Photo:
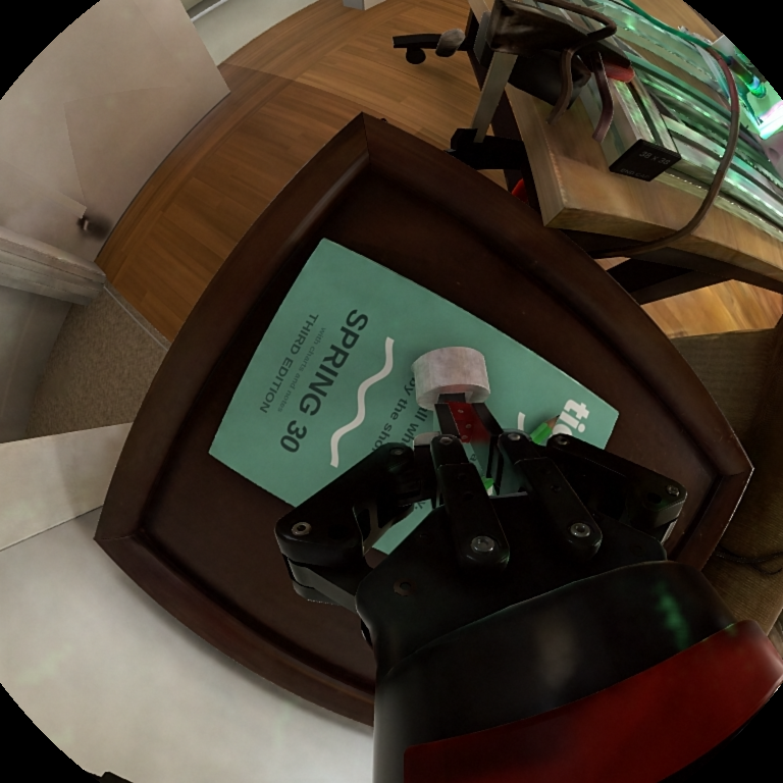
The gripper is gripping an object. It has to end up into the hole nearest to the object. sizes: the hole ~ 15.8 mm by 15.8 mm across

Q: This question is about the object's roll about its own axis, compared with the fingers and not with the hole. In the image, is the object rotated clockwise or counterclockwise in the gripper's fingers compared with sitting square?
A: clockwise
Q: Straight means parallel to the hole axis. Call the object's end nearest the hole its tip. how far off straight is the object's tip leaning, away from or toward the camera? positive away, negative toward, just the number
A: +31.2°
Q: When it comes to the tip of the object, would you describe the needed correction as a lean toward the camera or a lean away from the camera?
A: Toward
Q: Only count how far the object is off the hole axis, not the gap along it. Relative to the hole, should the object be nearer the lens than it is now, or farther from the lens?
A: Nearer
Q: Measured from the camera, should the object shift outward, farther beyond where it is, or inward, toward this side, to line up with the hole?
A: Inward
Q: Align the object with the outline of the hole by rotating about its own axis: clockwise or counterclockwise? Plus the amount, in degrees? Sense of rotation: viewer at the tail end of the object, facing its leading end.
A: 10.5° counterclockwise
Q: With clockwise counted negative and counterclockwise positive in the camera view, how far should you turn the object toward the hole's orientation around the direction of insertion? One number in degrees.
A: +10.5°
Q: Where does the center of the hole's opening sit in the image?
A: (453,399)
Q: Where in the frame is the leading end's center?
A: (454,412)
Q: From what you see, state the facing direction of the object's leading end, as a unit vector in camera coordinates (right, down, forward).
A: [-0.01, -0.59, 0.81]
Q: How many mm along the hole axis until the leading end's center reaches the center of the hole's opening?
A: 4.3 mm
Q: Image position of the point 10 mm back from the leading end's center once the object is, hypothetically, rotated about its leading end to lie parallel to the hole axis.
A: (456,431)
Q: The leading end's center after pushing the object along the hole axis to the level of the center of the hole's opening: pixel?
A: (453,405)
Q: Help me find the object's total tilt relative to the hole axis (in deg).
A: 31.5
